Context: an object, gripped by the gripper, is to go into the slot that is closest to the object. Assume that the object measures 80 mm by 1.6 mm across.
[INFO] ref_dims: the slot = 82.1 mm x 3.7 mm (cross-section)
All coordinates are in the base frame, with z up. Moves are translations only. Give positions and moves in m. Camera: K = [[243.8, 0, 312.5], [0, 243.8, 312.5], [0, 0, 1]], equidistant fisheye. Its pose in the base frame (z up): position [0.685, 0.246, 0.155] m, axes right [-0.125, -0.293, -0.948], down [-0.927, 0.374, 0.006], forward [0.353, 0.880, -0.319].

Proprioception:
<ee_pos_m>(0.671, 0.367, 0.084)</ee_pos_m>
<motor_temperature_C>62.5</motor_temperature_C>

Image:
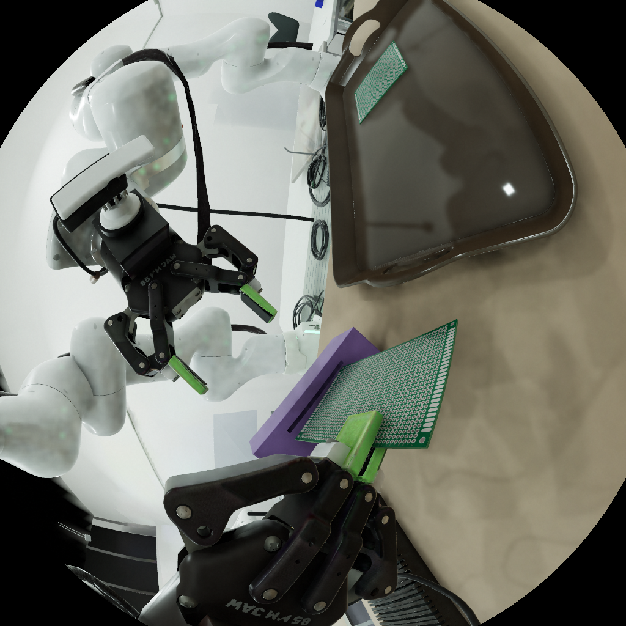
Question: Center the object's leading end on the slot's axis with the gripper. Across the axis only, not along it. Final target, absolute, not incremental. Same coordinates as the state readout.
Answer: (0.676, 0.367, 0.084)
